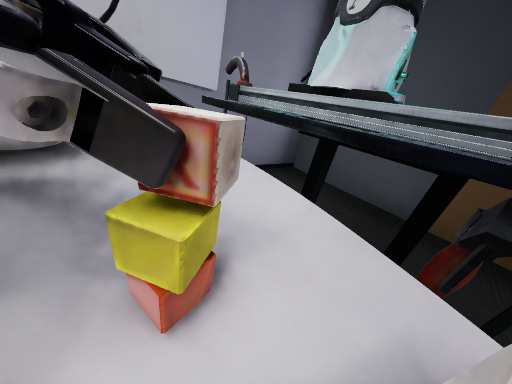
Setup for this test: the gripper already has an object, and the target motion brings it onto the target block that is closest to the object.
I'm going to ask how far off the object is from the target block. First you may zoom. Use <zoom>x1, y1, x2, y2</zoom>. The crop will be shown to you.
<zoom>20, 10, 300, 290</zoom>
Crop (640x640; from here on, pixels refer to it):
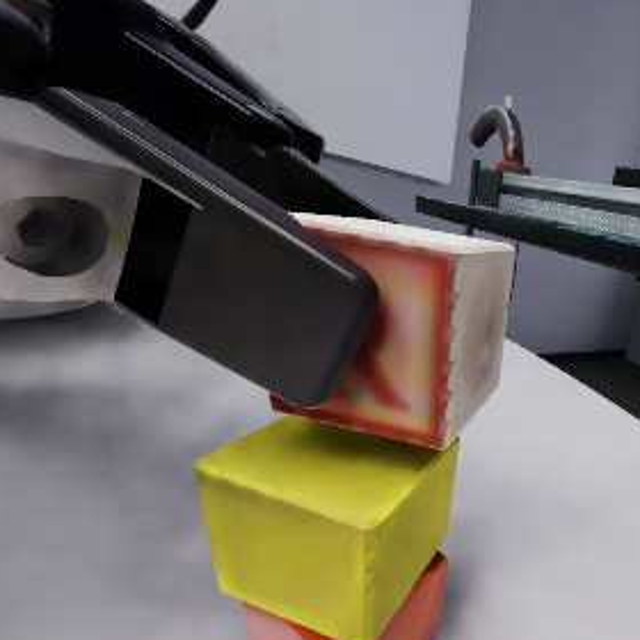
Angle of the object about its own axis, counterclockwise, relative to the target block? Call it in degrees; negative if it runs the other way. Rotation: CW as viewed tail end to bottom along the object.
4.3
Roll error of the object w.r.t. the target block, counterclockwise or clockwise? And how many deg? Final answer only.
counterclockwise, 4.3°
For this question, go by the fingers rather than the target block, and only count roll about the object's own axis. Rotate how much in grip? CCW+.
+7.0°
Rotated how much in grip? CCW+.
-7.0°
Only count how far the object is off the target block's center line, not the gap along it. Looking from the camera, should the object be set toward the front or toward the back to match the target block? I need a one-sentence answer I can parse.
It should be set toward the front.
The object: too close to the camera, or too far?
Too far
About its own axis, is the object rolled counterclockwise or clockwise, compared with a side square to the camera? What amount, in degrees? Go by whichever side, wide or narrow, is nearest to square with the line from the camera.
clockwise, 27.0°
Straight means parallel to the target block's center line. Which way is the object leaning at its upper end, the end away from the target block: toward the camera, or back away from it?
Back away from it
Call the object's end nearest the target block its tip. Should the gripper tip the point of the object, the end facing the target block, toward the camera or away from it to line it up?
Away from it
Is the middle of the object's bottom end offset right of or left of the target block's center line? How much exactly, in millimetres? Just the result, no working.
right, 8.8 mm
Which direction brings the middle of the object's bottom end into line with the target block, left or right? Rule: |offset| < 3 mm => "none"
left
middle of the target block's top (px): (347, 444)
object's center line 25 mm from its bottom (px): (402, 254)
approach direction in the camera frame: [-0.20, 0.88, 0.44]
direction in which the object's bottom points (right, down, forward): [-0.15, 0.89, 0.42]
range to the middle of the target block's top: 7.7 cm
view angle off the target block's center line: 57.6°
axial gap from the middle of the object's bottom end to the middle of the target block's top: 6.6 mm
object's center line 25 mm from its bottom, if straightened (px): (409, 256)
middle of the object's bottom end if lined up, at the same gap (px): (346, 410)
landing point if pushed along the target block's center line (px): (399, 428)
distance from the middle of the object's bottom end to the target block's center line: 10.4 mm
